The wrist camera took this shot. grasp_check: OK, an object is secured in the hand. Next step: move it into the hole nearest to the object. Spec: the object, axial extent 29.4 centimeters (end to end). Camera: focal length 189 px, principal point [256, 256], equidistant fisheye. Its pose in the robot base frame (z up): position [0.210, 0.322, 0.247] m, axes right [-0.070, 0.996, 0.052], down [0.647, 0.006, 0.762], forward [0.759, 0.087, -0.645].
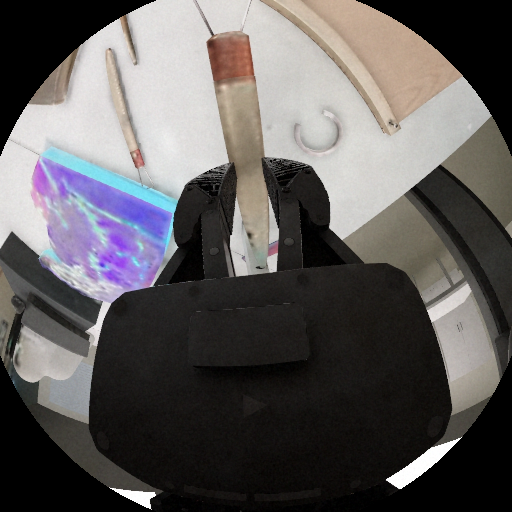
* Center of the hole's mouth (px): [260, 267]
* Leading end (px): [263, 267]
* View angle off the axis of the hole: 37.3°
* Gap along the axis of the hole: 2 mm
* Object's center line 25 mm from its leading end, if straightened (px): [265, 254]
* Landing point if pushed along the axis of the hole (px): [262, 268]
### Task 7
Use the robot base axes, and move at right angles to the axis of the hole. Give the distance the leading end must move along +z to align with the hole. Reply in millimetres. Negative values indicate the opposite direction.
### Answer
-2
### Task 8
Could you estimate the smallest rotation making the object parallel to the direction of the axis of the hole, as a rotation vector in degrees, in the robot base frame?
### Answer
[0, 0, -10]
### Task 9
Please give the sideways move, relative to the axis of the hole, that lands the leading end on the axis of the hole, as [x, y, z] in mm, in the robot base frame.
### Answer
[0.0, -3.3, -1.7]
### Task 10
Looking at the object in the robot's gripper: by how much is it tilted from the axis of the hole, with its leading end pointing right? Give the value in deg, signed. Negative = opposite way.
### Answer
10.3
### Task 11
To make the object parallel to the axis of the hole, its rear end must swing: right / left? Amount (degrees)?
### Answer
10.3° right
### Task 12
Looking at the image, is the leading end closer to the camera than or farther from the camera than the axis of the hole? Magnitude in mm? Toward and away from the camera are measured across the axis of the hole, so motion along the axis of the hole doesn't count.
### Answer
1 mm closer
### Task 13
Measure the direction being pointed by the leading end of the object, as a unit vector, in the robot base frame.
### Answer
[0.98, 0.18, 0.01]
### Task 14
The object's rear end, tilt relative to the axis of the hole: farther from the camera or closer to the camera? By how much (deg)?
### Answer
1.7° closer
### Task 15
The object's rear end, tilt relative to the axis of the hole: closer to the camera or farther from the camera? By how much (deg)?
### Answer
1.7° closer
